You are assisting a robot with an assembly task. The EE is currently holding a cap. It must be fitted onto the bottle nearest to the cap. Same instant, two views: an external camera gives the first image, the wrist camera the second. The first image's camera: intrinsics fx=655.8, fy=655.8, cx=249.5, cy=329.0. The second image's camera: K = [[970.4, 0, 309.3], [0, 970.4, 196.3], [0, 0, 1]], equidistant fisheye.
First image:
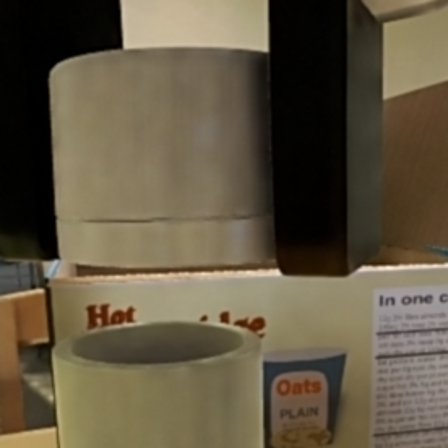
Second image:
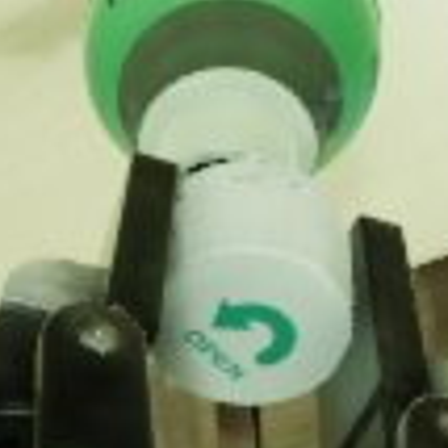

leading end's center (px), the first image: (190, 251)
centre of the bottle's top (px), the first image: (158, 340)
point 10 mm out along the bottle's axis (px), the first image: (154, 258)
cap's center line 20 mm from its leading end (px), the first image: (182, 77)
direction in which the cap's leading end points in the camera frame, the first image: [0.02, 0.98, 0.22]
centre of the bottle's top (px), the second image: (224, 214)
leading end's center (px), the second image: (248, 243)
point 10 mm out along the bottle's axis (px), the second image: (223, 251)
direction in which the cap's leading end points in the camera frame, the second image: [-0.04, -0.57, 0.82]
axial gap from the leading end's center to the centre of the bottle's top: 1.06 cm
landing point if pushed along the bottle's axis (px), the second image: (249, 204)
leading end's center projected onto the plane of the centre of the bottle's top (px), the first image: (193, 336)
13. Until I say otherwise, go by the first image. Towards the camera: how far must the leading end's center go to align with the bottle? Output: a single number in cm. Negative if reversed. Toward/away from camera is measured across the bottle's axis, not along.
0.15
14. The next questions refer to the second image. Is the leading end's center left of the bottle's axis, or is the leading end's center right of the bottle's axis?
right
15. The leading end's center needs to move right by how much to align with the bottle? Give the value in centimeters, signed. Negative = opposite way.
-0.40
